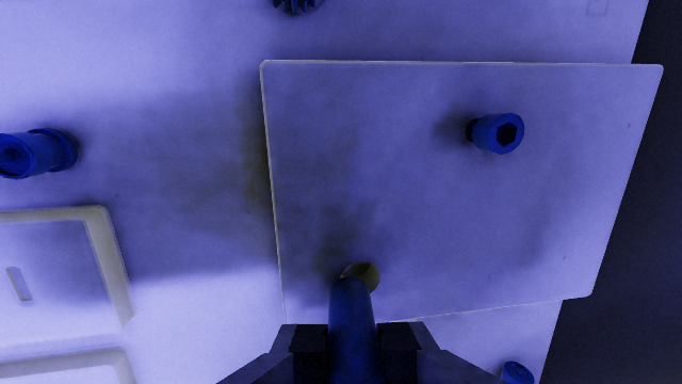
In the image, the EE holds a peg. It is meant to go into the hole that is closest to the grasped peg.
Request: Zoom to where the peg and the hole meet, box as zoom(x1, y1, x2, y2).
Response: zoom(240, 184, 440, 384)
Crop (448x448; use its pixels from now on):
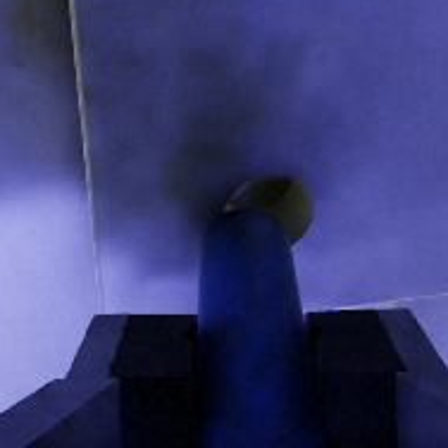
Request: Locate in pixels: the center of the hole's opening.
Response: [269, 215]
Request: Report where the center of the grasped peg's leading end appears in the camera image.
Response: [245, 244]
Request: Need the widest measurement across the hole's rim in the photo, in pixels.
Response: 91
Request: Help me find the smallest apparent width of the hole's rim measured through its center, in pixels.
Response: 76
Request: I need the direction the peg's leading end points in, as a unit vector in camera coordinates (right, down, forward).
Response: [0.00, -0.29, 0.96]
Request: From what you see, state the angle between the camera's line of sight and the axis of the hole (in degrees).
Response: 38
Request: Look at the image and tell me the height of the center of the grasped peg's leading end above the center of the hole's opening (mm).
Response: 2
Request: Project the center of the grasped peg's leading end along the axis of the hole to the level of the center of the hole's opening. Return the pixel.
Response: [243, 236]
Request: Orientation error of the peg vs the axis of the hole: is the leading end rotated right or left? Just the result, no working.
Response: right
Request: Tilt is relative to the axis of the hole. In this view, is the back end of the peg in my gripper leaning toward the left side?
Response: Yes
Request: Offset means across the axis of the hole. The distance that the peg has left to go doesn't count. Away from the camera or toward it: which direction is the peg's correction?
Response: Toward the camera.
